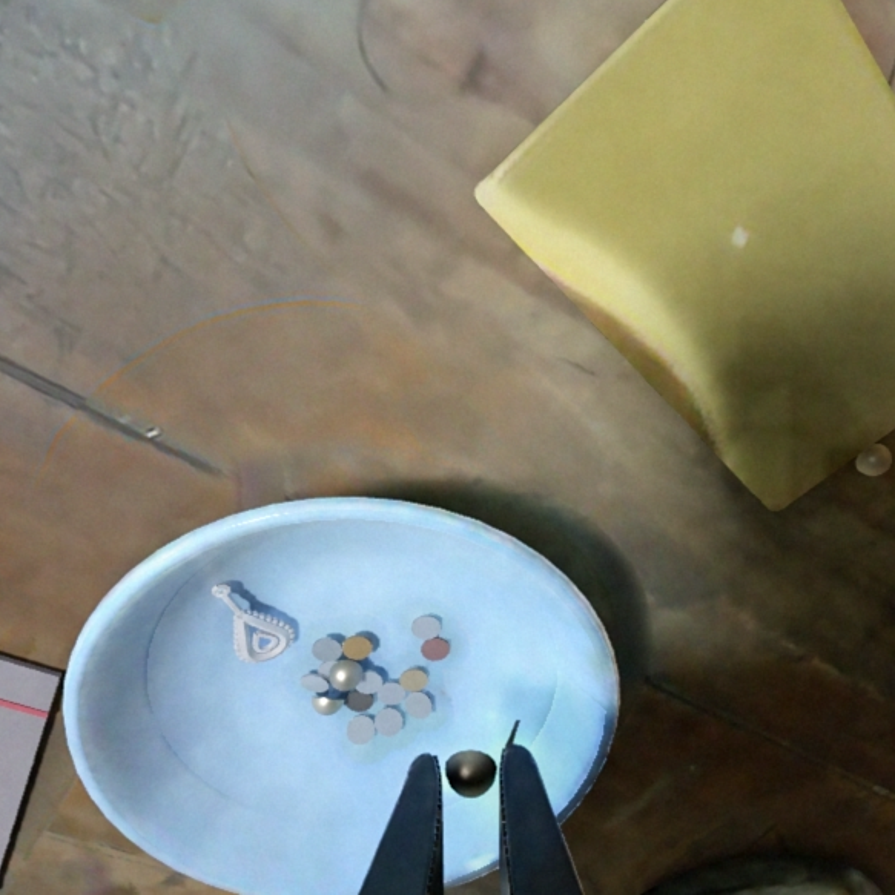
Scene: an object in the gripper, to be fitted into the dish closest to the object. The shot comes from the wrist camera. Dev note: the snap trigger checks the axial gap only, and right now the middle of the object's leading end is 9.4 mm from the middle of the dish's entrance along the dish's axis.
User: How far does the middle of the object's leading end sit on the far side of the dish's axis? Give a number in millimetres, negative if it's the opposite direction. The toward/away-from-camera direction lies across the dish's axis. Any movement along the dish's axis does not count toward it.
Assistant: -4.7
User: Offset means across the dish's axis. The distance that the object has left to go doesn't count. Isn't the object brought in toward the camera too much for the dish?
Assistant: Yes
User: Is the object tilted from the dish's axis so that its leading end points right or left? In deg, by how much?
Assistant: right, 5°
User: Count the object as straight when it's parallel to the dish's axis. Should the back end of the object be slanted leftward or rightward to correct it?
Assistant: It should be slanted rightward.
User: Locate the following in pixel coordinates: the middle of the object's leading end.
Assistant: [470, 767]
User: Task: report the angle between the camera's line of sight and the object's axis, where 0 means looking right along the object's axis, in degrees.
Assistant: 55°
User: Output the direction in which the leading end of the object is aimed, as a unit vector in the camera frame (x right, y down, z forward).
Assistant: [0.01, -0.40, 0.92]
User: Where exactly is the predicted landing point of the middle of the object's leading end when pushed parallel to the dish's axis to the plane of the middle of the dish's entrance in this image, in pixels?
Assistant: [466, 714]
